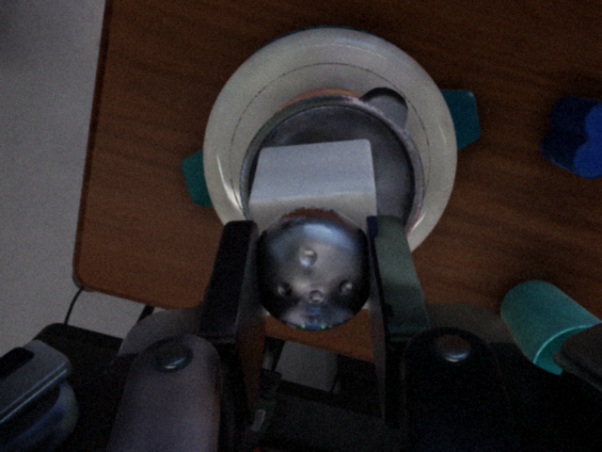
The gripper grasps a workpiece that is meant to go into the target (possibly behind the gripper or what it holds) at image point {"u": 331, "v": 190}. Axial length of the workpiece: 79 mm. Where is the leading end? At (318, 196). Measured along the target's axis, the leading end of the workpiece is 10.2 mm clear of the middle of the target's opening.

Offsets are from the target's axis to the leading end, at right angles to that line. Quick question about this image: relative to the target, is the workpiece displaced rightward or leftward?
It's displaced leftward.

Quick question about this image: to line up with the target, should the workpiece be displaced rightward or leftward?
It should be displaced rightward.

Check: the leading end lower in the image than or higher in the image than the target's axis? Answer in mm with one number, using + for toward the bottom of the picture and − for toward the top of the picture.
-1

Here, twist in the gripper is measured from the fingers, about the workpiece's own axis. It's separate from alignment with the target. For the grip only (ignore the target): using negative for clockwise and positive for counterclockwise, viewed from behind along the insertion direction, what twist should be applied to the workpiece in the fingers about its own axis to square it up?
-2°

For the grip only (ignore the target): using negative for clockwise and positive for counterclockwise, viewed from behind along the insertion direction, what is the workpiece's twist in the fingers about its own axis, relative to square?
2°

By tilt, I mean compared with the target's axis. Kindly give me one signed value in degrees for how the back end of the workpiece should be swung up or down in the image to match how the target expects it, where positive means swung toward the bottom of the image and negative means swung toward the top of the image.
+2°

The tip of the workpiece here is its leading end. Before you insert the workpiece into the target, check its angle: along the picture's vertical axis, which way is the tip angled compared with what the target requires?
Down

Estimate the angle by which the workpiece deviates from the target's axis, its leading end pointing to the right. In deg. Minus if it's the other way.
0

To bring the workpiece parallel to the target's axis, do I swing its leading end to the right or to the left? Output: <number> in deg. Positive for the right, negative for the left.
0

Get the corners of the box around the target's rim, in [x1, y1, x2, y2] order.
[249, 105, 414, 266]

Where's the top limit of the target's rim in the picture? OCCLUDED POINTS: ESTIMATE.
(332, 105)

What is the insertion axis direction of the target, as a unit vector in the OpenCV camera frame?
[0.05, -0.31, 0.95]

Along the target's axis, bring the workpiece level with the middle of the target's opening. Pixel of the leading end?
(319, 188)

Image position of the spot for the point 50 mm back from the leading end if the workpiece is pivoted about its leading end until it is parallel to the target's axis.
(315, 249)

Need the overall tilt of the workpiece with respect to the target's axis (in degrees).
2°
